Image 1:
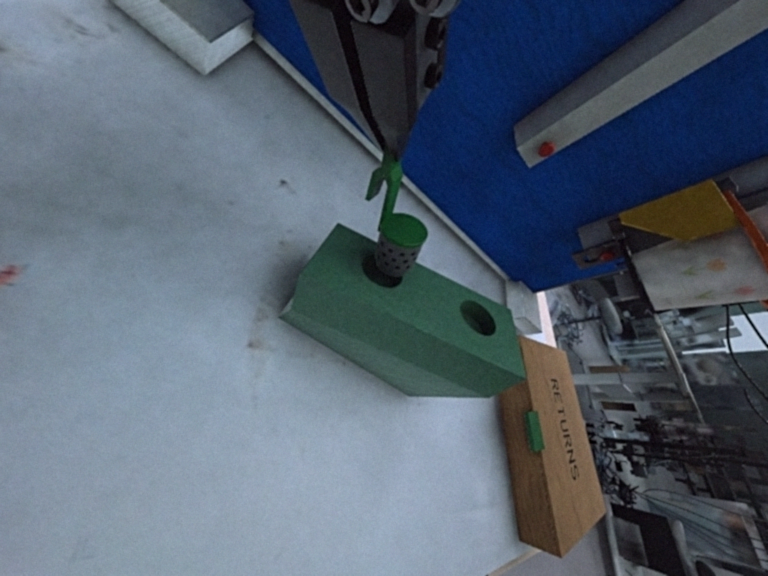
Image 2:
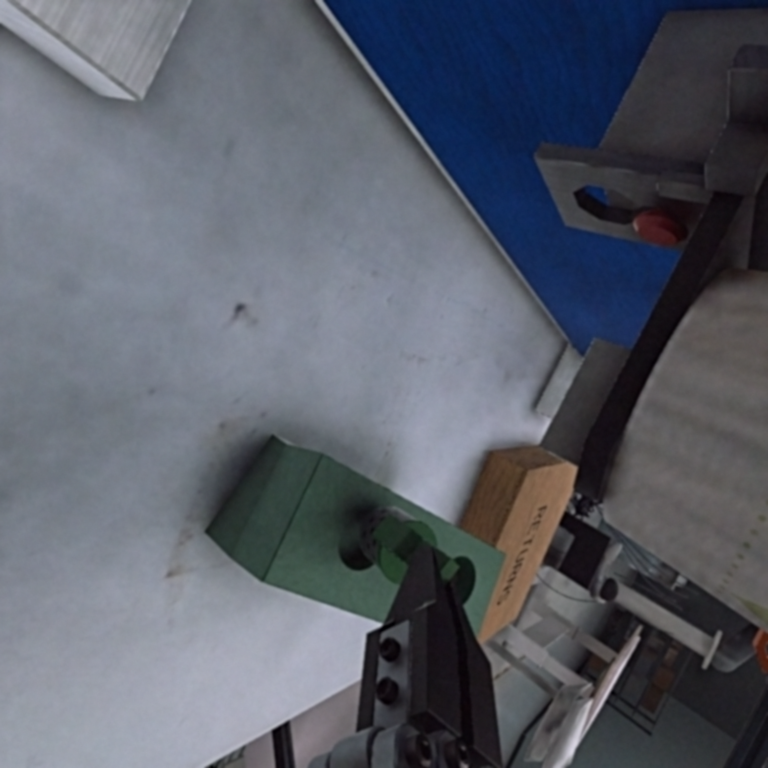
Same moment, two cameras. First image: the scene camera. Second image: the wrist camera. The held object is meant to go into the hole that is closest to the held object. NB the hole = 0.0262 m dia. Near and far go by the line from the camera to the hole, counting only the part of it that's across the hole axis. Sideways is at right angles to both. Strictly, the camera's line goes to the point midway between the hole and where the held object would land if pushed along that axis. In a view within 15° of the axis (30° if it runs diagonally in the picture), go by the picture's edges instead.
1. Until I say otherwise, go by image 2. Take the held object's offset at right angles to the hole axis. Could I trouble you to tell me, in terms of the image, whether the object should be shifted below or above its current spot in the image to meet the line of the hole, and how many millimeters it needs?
Below, 6.4 mm
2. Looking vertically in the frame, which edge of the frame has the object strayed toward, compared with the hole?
The top edge
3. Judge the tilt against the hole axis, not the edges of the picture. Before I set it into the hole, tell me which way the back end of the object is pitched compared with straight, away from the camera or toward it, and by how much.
Toward the camera by 11°
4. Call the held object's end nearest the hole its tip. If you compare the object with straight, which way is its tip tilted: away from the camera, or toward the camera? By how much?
Away from the camera, 11 degrees
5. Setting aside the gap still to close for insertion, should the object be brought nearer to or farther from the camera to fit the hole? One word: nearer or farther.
nearer
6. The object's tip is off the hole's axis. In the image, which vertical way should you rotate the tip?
Down
